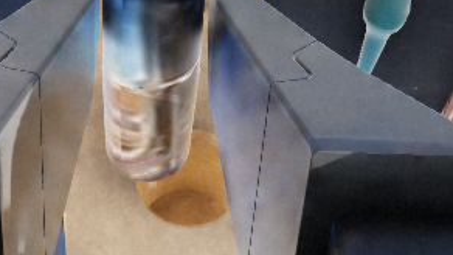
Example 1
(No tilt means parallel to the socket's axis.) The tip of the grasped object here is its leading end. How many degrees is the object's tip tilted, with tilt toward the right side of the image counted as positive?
-2°
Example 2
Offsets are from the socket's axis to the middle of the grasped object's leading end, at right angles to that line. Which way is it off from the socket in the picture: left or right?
Left
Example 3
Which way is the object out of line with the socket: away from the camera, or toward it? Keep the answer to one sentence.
It is out of line away from the camera.
